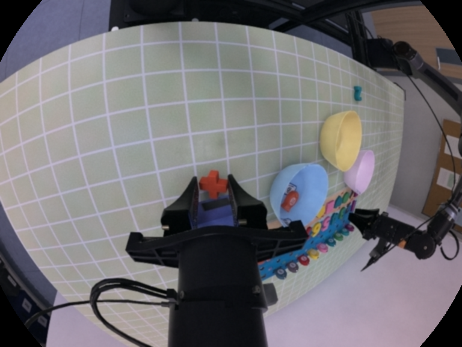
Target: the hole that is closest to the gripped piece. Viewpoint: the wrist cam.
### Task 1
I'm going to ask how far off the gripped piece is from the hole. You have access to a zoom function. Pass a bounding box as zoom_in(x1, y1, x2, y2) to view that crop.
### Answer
zoom_in(170, 140, 270, 240)
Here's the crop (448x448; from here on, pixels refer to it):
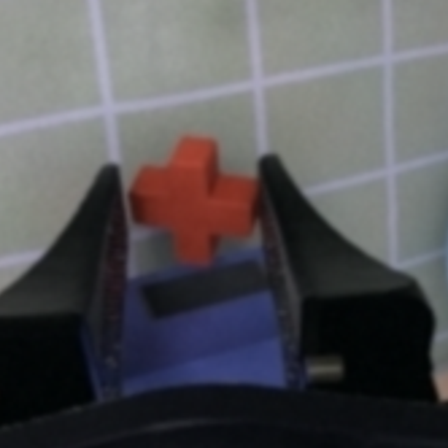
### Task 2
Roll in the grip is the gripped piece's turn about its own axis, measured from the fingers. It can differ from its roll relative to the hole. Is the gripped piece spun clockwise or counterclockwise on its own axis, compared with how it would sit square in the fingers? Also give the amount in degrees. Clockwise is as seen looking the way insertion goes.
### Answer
clockwise, 17°
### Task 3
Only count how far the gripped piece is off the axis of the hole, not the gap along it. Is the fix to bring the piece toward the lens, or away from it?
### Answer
Toward the lens, 6.7 mm.
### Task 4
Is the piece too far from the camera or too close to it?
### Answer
Too far from the camera, by 6.7 mm.
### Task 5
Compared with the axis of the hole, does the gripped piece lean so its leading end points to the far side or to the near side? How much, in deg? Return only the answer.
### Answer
far side, 1°
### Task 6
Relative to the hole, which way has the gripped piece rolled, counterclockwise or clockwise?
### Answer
clockwise
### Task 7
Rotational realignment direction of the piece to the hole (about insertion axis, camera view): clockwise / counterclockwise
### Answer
counterclockwise
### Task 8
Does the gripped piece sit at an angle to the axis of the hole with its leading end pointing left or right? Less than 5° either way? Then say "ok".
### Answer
ok
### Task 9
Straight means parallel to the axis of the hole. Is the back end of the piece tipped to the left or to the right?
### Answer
left
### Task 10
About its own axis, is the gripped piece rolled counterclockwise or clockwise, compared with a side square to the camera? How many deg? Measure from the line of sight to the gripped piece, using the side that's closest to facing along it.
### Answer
clockwise, 18°
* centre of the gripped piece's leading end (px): (199, 250)
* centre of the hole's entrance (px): (206, 287)
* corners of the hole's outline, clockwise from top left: (140, 286), (254, 258), (273, 288), (155, 319)
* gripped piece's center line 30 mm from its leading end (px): (193, 159)
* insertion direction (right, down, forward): [-0.07, 0.83, 0.56]
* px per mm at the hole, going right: 3.7
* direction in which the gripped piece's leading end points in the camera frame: [0.00, 0.82, 0.58]
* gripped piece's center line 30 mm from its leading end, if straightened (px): (200, 158)
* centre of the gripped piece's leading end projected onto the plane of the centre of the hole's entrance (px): (199, 270)
